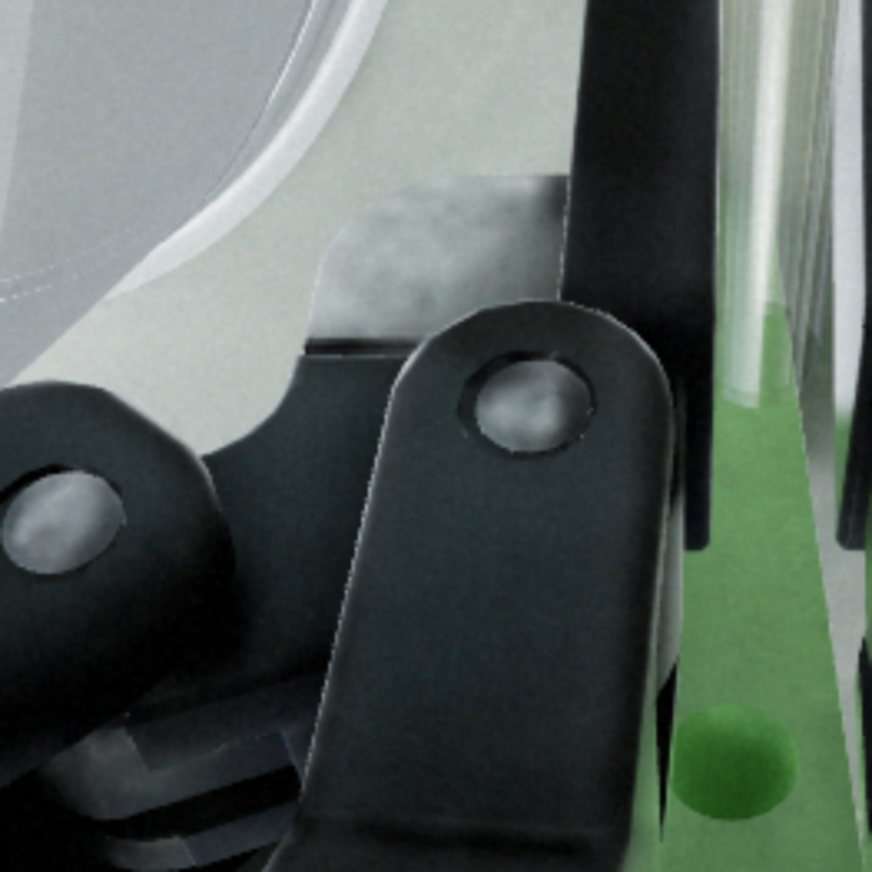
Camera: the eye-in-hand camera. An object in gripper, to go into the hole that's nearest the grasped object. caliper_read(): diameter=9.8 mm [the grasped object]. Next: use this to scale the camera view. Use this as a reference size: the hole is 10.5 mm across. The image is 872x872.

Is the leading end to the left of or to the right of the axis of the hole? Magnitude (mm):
1 mm right

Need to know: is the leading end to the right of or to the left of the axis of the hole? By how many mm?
1 mm right

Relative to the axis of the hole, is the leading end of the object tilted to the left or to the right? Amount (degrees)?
0.6° left

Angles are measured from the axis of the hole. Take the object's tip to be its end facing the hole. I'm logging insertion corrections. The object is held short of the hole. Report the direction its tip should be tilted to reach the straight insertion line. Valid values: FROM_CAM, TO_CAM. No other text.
TO_CAM

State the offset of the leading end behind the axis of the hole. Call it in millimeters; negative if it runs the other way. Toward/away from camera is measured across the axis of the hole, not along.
22

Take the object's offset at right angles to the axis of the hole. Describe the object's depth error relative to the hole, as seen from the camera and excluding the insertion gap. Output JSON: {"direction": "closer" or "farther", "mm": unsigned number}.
{"direction": "farther", "mm": 22}

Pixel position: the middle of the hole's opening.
x=731, y=760

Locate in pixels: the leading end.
x=756, y=353

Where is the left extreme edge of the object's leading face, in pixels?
x=694, y=351

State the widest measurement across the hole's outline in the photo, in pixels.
136

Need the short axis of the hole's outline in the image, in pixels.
116

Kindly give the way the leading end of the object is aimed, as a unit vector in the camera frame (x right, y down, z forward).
[-0.04, 0.56, 0.83]

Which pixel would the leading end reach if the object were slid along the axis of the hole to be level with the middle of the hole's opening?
x=749, y=542

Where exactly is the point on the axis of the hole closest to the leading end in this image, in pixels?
x=737, y=572
